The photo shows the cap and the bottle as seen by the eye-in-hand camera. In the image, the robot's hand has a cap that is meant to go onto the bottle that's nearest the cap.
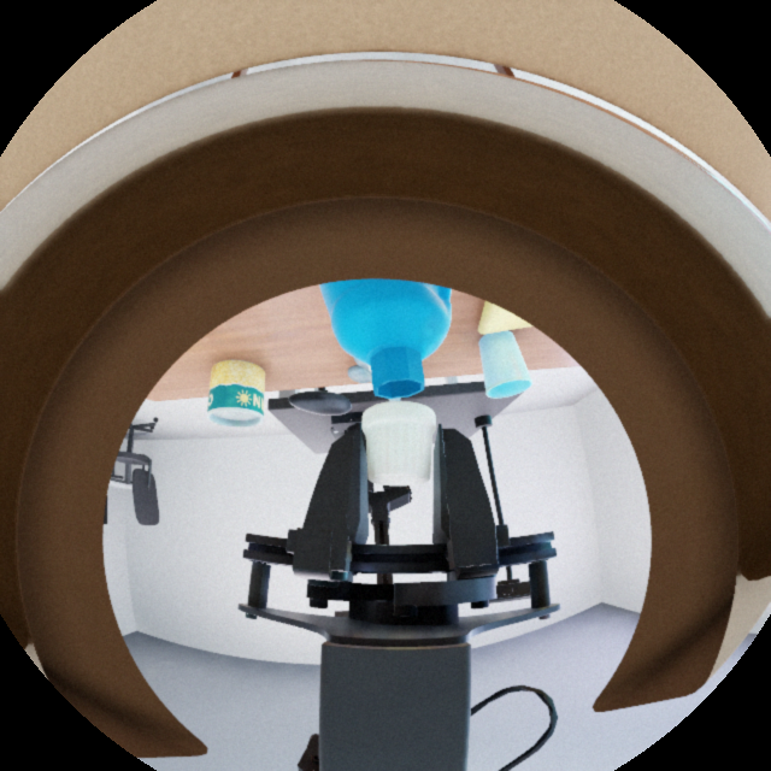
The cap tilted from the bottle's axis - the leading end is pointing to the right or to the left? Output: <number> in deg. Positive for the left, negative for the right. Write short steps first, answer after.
Leading end at (398, 415)
20 mm back along its center line: (399, 470)
If it were straight, that would be at (405, 471)
The difference has a component of 6.1 px to the left
At about 2.98 px/mm, that's 6.1 / 2.98 = 2.0 mm
Its rear end leans asin(2.0 / 20) = 6° that way, so its leading end points to the right
Answer: -6

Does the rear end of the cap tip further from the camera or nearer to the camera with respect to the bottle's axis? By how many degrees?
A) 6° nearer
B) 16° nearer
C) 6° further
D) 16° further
A

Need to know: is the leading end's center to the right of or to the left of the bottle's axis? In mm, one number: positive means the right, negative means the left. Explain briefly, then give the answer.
Leading end at (398, 415), bottle at (399, 389)
Gap along the axis ≈ 10.9 mm
Pushed straight on, it lands at (395, 387)
Its miss has a component of 3.4 px to the left
Scale that way ≈ 2.69 px/mm
Offset = 3.4 / 2.69 = 1.3 mm
Answer: -1.3

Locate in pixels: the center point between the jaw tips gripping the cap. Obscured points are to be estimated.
(399, 450)

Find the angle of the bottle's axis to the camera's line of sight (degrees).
69

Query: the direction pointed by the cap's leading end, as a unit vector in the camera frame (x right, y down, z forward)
[0.01, -0.89, 0.46]

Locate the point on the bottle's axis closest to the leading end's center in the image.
(402, 416)
